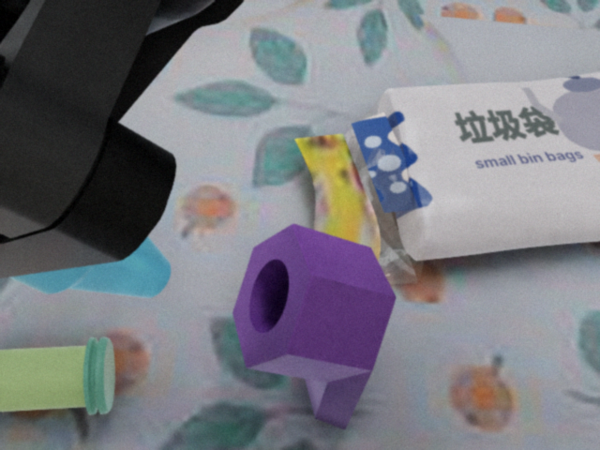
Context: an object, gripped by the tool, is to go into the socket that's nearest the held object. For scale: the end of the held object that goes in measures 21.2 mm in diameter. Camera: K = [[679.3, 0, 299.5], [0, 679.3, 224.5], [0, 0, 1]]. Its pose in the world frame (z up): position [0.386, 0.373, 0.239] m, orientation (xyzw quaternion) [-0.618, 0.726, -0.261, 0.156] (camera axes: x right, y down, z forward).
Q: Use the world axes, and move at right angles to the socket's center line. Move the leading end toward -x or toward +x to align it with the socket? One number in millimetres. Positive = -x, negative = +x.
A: -3.4

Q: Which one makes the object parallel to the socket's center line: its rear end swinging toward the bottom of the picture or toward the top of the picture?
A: Down

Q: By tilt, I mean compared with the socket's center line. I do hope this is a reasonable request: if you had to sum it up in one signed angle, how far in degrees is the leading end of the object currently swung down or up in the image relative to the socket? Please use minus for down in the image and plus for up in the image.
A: -13°

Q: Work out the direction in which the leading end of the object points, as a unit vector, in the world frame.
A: [-0.19, -0.71, -0.67]

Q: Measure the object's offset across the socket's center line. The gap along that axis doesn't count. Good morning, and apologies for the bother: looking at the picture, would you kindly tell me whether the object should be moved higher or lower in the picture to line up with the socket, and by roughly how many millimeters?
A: Higher, by 2.8 mm

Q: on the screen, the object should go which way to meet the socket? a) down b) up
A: b

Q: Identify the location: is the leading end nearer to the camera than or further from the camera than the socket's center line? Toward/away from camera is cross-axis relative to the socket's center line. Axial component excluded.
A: Nearer

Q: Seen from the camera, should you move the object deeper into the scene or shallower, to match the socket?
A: Deeper

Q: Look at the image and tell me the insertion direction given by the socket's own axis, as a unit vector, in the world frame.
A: [-0.10, -0.88, -0.47]

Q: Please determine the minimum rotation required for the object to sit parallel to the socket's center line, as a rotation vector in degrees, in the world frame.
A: [-15, -2, 6]

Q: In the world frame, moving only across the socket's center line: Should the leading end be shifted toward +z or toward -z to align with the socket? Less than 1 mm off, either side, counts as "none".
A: none

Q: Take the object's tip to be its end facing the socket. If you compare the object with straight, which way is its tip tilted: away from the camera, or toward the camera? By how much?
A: Away from the camera, 9 degrees

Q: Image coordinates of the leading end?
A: [159, 280]

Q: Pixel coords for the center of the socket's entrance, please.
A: [268, 295]

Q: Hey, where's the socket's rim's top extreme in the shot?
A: [277, 259]

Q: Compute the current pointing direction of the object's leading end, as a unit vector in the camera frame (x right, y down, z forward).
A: [0.67, 0.47, 0.58]

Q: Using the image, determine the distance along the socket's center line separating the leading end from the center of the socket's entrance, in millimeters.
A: 34.7

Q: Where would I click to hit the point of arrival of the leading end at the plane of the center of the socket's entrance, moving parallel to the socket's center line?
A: [269, 305]
